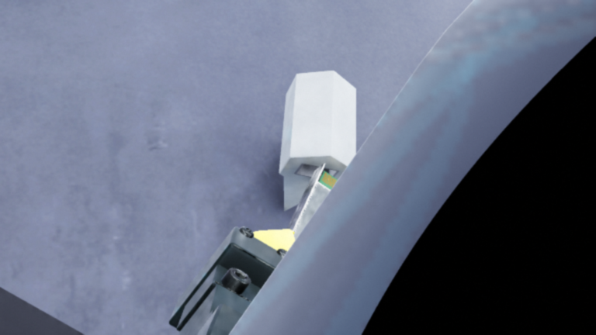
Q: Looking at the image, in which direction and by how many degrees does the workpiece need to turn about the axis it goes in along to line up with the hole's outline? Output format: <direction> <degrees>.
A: counterclockwise 7.4
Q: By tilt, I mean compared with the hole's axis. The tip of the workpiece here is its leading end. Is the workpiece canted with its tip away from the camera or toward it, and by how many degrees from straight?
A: Tip away from the camera, 9.6°
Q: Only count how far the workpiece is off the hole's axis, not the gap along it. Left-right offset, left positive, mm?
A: -7.0 mm
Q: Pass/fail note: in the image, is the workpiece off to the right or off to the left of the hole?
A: Off to the right
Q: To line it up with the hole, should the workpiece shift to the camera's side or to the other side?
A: the other side
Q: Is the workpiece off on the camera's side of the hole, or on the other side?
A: the camera's side
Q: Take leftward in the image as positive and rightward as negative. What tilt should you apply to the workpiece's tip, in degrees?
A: 18.5°
